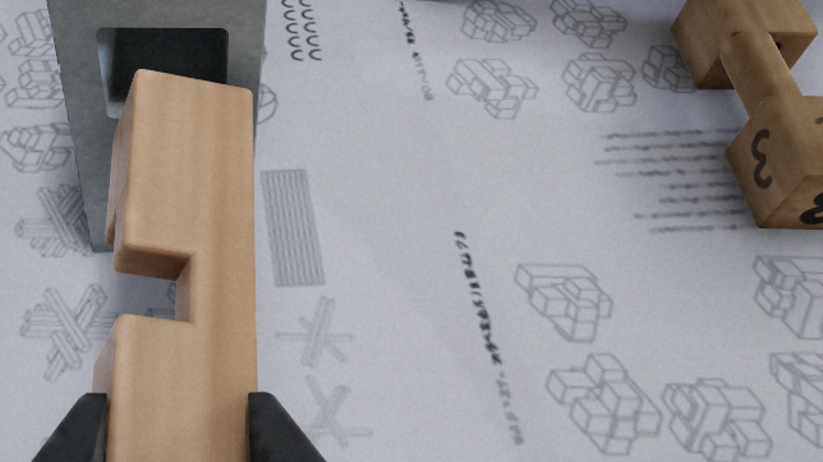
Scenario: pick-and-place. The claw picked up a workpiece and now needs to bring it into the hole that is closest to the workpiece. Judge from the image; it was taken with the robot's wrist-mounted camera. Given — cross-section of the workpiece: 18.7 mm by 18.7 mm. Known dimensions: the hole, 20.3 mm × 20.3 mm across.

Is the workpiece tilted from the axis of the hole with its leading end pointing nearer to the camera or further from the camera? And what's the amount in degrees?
Nearer, 5.1 deg

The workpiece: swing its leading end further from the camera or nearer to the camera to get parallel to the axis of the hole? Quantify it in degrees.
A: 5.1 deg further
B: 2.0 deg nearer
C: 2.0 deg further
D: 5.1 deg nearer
A

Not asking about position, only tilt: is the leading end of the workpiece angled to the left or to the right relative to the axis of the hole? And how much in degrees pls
Left, 0.5 deg

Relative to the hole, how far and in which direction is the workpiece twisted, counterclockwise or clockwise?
It's twisted 16.0° clockwise.

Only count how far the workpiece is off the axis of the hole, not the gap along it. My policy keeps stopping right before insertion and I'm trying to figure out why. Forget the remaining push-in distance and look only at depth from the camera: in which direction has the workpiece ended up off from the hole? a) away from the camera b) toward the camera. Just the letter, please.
a

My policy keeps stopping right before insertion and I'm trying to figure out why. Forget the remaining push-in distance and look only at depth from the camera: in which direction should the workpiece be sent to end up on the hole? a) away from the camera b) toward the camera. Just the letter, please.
b

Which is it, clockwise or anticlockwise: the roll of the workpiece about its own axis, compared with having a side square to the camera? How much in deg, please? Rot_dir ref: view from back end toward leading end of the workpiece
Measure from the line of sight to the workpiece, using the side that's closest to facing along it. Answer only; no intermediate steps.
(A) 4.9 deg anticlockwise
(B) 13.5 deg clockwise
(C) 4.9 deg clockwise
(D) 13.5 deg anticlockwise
B

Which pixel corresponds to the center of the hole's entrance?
(164, 76)

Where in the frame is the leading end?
(180, 111)

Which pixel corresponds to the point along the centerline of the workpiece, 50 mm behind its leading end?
(169, 414)

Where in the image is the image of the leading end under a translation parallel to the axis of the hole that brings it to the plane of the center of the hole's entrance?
(181, 93)

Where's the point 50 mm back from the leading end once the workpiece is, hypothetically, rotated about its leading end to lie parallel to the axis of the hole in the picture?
(166, 402)

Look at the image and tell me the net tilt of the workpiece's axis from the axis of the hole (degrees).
5.1 deg
